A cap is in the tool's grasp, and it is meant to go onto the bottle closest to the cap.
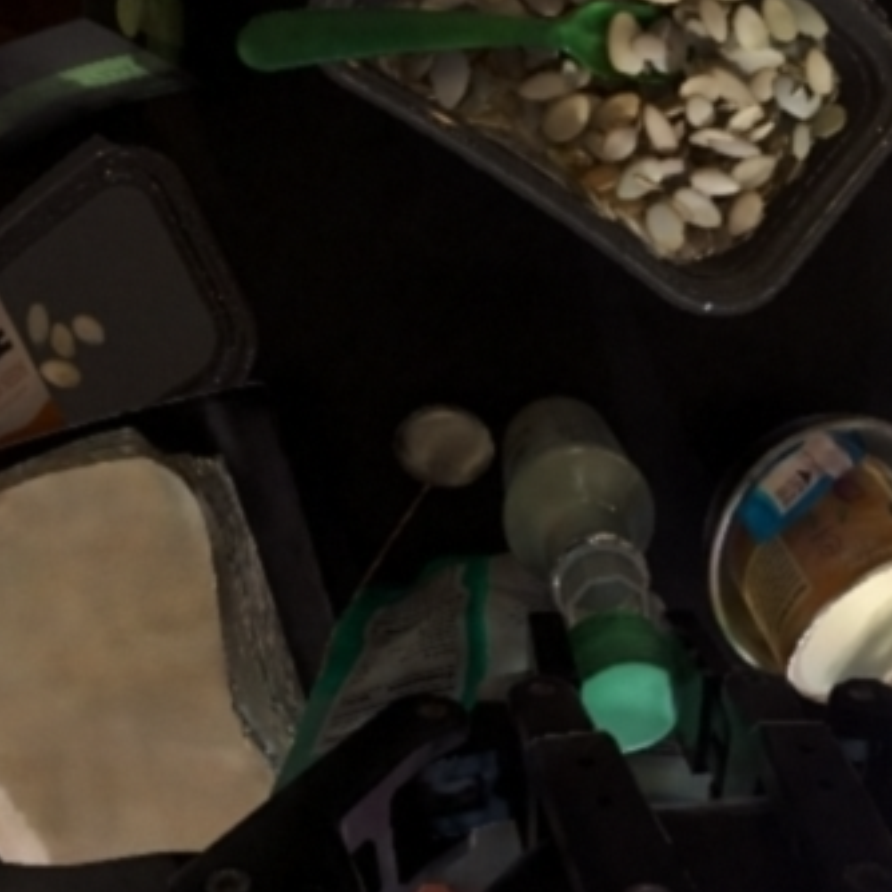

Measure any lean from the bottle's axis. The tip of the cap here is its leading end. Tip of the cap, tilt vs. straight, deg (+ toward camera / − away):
5°

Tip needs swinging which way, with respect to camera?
Away from the camera.

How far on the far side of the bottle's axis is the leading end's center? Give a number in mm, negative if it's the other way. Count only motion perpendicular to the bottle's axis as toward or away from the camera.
2.8

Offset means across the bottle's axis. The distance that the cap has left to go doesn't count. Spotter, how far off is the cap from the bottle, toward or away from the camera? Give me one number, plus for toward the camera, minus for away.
-2.8 mm

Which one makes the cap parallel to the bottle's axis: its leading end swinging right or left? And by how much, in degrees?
0°

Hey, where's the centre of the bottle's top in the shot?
[609, 613]

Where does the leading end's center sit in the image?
[611, 656]

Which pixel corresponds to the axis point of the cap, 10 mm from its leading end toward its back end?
[618, 683]

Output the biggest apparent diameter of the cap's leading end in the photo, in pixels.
111

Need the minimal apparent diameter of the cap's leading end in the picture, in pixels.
90

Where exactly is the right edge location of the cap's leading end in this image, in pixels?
[664, 641]

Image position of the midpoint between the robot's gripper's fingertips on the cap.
[607, 652]

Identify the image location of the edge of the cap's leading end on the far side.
[623, 698]

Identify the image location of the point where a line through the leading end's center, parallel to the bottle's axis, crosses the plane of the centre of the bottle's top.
[602, 626]
